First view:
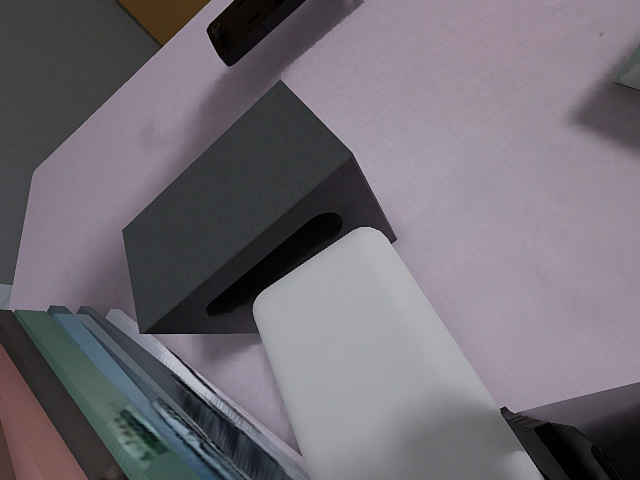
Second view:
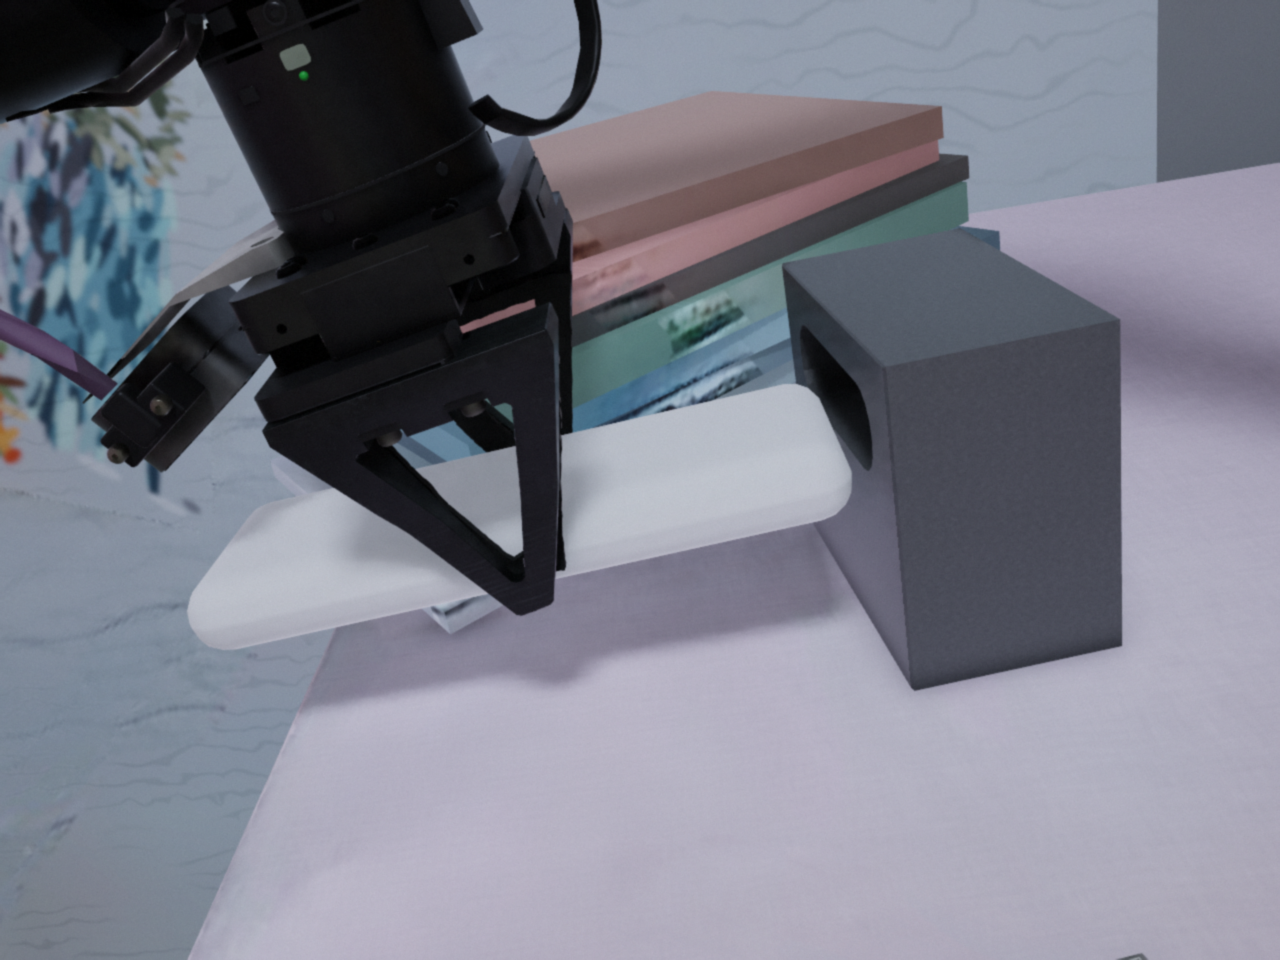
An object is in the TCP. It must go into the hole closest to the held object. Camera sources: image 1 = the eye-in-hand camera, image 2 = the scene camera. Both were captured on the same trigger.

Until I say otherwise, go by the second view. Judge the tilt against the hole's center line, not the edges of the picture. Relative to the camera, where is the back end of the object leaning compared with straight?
Away from the camera

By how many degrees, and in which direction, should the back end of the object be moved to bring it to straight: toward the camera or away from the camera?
8°, toward the camera

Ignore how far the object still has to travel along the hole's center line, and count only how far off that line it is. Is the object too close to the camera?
Yes.

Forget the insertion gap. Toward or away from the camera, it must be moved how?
Away from the camera

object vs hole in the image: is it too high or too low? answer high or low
low

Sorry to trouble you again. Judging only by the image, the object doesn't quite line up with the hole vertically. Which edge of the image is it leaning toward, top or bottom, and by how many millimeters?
Bottom, 12.8 mm
